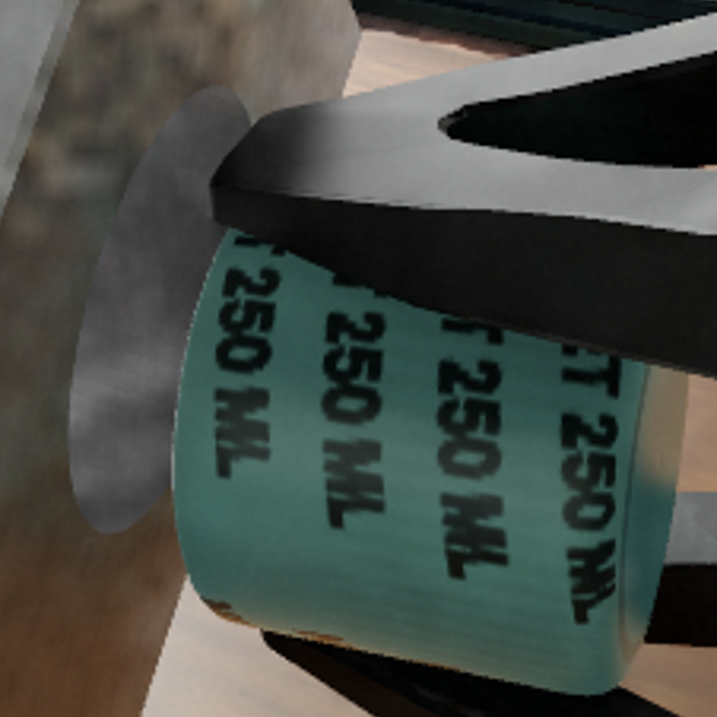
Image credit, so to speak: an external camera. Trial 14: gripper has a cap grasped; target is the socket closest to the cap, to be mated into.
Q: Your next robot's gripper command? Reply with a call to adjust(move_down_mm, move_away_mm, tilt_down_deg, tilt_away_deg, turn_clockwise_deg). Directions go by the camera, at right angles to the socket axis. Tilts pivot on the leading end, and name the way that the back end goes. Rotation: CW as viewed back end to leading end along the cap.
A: adjust(-4.1, -4.0, 6, 5, 0)
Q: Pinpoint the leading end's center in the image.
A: (252, 392)
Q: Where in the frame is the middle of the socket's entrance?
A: (172, 311)
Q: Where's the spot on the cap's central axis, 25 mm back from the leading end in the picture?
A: (605, 452)
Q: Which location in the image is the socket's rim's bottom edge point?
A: (110, 534)
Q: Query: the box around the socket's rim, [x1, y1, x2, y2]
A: [68, 87, 257, 532]
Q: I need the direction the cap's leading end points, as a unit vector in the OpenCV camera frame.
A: [-0.86, -0.11, 0.50]
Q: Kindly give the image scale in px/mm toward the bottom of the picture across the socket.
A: 13.5
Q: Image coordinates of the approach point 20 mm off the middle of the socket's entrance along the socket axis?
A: (440, 385)
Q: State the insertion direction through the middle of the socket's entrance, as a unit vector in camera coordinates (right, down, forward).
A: [-0.87, -0.23, 0.44]
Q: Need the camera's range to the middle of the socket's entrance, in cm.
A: 12.0 cm
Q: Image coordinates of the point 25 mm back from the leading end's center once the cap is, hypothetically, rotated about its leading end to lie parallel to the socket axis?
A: (600, 493)
